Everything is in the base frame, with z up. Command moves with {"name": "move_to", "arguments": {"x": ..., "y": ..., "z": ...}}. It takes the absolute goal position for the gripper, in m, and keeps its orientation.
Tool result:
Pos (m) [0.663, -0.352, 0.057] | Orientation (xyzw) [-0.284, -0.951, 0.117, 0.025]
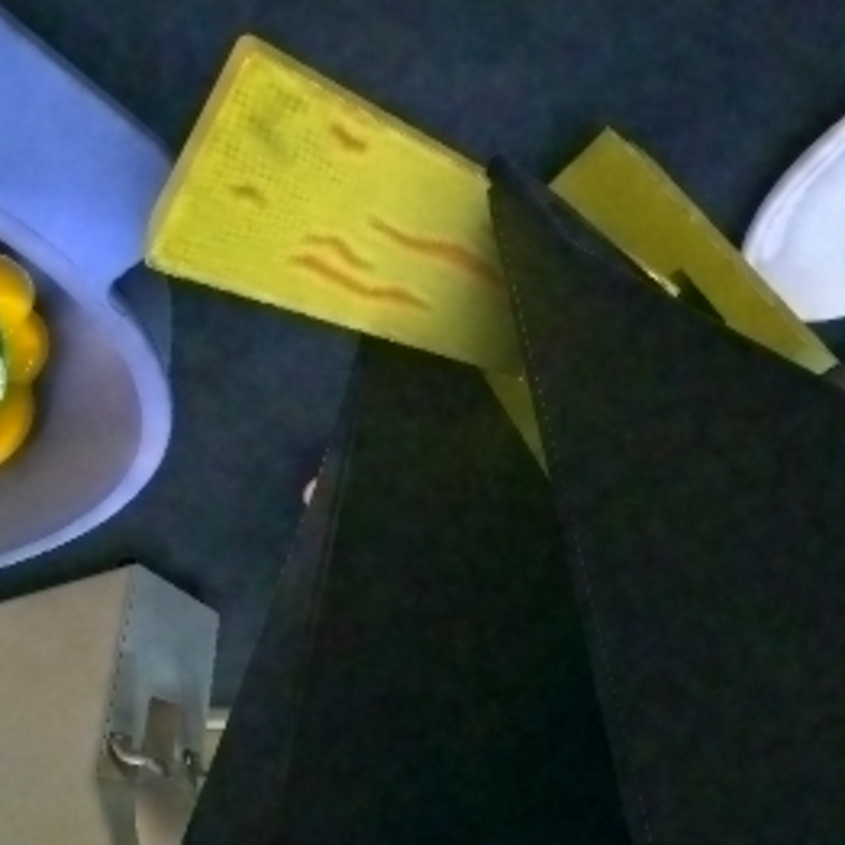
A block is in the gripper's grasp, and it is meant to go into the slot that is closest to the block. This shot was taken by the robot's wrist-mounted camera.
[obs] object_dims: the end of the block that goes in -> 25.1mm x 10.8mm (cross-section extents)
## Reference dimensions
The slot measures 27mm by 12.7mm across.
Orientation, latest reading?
[-0.284, -0.951, 0.117, 0.025]
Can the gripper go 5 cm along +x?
{"name": "move_to", "arguments": {"x": 0.713, "y": -0.352, "z": 0.057}}
